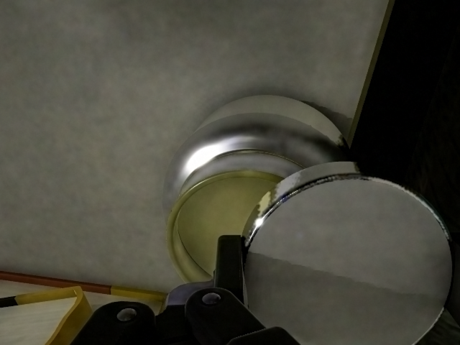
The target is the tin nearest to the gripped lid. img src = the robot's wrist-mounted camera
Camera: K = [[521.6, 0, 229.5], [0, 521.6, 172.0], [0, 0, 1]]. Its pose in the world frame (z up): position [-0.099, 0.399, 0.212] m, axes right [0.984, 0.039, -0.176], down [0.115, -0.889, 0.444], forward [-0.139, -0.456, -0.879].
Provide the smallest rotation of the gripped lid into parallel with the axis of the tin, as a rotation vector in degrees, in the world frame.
[11, -9, 0]
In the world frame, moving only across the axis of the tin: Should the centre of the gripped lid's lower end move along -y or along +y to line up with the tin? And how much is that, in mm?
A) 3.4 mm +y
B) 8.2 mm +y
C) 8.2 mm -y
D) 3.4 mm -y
C
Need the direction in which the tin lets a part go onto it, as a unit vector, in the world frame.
[0.00, 0.00, -1.00]
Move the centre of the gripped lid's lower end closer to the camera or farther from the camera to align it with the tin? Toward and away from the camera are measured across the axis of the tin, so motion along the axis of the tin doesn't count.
farther
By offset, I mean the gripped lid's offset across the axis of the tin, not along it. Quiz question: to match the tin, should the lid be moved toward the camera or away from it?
Away from it
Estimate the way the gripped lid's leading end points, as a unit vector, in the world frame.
[-0.15, -0.19, -0.97]
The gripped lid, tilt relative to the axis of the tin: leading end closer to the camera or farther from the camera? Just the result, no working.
farther
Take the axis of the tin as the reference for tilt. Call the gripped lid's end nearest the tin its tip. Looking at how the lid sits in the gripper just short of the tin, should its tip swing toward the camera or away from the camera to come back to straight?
Its tip should swing 11° toward the camera.
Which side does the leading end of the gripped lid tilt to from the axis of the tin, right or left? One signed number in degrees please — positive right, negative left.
-8
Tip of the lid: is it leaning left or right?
Left.
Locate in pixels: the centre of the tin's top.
(249, 249)
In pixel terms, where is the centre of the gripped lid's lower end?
(338, 258)
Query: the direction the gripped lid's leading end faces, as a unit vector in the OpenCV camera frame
[0.02, -0.27, 0.96]
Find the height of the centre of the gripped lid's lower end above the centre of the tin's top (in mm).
9.5
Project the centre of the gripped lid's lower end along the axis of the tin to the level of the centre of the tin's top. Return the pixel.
(338, 241)
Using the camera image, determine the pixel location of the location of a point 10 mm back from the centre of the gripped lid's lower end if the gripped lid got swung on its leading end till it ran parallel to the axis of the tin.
(339, 277)
